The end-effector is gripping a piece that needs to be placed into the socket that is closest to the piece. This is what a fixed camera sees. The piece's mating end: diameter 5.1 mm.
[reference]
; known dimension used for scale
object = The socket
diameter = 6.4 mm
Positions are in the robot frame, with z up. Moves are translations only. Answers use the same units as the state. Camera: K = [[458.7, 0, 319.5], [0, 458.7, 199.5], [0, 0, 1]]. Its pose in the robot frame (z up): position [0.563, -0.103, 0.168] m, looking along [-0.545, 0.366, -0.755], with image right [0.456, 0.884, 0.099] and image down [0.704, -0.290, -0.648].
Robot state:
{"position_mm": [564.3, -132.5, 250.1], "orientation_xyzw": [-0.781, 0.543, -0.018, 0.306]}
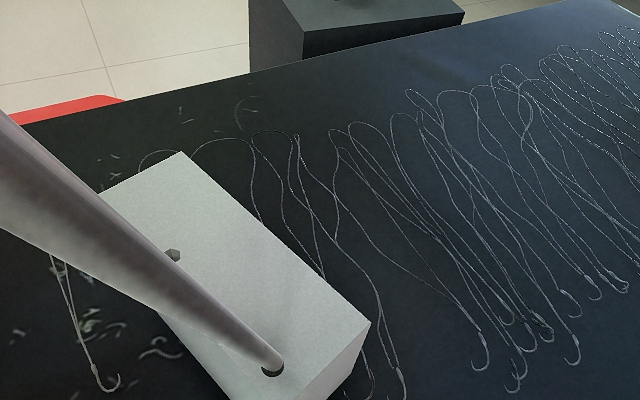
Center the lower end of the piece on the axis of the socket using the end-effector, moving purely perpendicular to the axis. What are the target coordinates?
[564.4, -132.9, 250.1]
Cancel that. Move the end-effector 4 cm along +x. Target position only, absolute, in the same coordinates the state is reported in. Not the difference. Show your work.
Now at [564.3, -132.5, 250.1]
Move by [40.0, 0.0, 0.0]
x: 564.3 + 40.0 = 604.3
y: -132.5 + 0.0 = -132.5
z: 250.1 + 0.0 = 250.1
Answer: [604.3, -132.5, 250.1]
